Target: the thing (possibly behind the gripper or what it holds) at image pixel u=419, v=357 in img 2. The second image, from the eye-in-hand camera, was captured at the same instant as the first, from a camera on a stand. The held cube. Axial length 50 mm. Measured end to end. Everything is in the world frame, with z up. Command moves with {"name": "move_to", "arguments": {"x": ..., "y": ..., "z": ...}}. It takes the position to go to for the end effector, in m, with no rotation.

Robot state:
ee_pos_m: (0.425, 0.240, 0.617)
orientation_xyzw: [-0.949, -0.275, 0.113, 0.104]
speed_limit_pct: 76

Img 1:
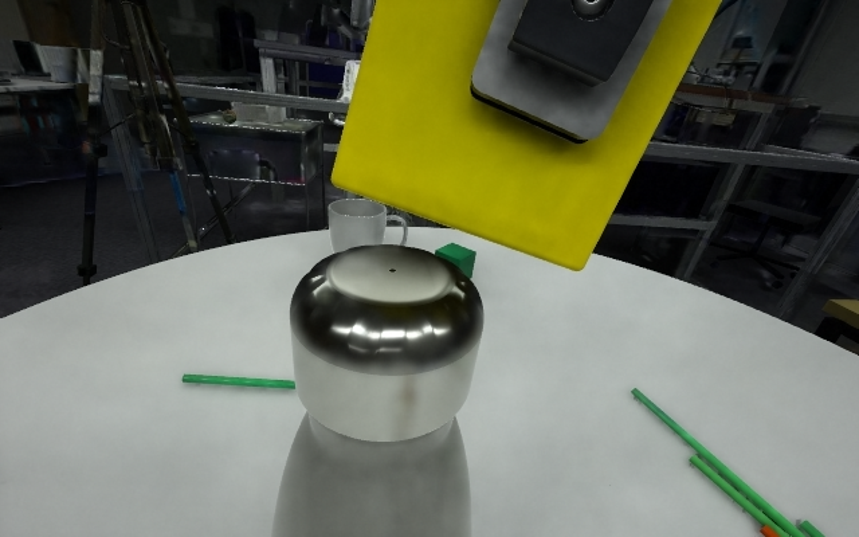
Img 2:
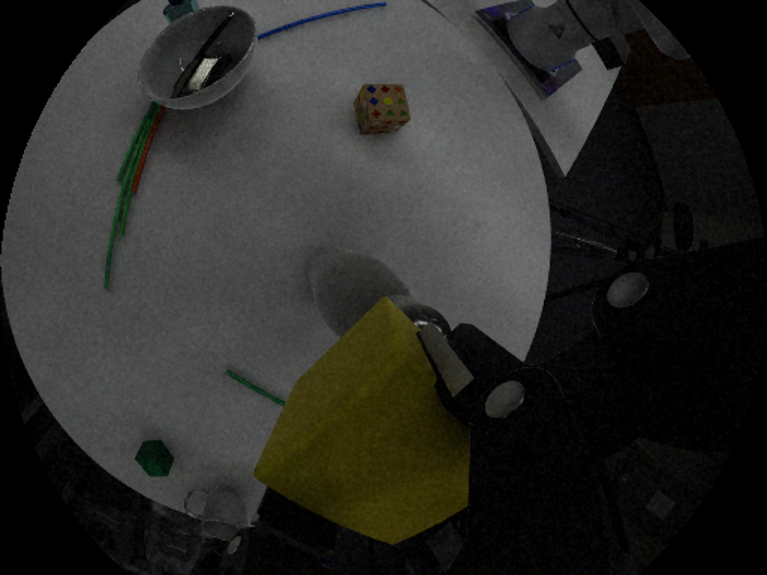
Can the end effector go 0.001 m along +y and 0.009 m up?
{"name": "move_to", "arguments": {"x": 0.425, "y": 0.241, "z": 0.626}}
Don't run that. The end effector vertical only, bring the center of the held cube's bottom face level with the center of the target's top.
{"name": "move_to", "arguments": {"x": 0.425, "y": 0.240, "z": 0.607}}
